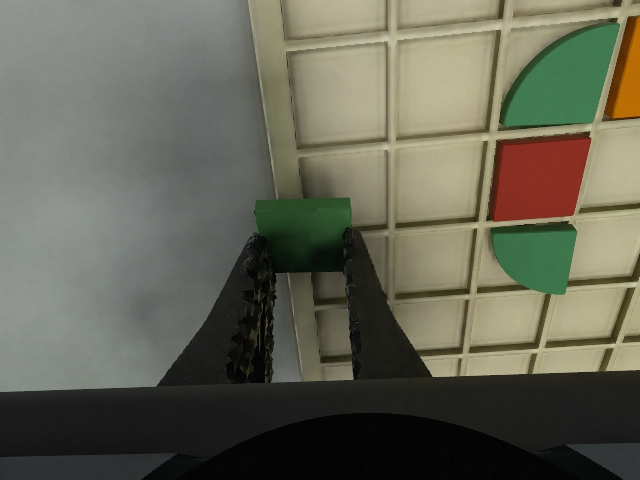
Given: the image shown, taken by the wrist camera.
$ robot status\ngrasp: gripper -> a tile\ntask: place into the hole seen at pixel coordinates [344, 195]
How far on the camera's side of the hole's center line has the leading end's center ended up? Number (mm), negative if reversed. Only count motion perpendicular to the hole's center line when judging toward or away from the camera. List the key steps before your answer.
Leading end at (306, 231), hole at (344, 195)
Gap along the axis ≈ 15.5 mm
Pushed straight in, it lands at (307, 208)
Its miss has a component of 12.5 px further from the camera
Scale that way ≈ 2.84 px/mm
Offset = 12.5 / 2.84 = 4.4 mm
=> -4.4
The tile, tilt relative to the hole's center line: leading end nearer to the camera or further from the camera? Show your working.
If it were straight, the tile would be seen about 29° from end-on
It's seen about 45° from end-on
Its back end leans 45 - 29 = 16° further from the camera, so its leading end points nearer to the camera
=> nearer
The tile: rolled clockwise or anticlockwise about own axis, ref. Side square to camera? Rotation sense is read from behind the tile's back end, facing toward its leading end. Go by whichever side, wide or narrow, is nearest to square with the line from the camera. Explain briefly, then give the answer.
Across its leading end, its midline runs from (262, 232) to (350, 230)
Square to the camera, that would run from (261, 229) to (350, 234)
So it's rolled about 6° anticlockwise
=> anticlockwise
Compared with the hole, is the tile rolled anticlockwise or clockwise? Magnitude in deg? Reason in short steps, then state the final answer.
Across its leading end, its midline runs from (262, 232) to (350, 230)
Matched to the hole, that would run from (262, 234) to (350, 229)
So it's rolled about 2° clockwise
=> 2° clockwise
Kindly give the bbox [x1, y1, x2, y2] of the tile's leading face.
[255, 196, 350, 262]
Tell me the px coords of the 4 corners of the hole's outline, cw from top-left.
(296, 156), (388, 149), (388, 229), (305, 236)
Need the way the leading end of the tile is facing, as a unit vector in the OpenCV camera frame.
[0.01, -0.72, 0.70]
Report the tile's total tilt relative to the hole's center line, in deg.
16
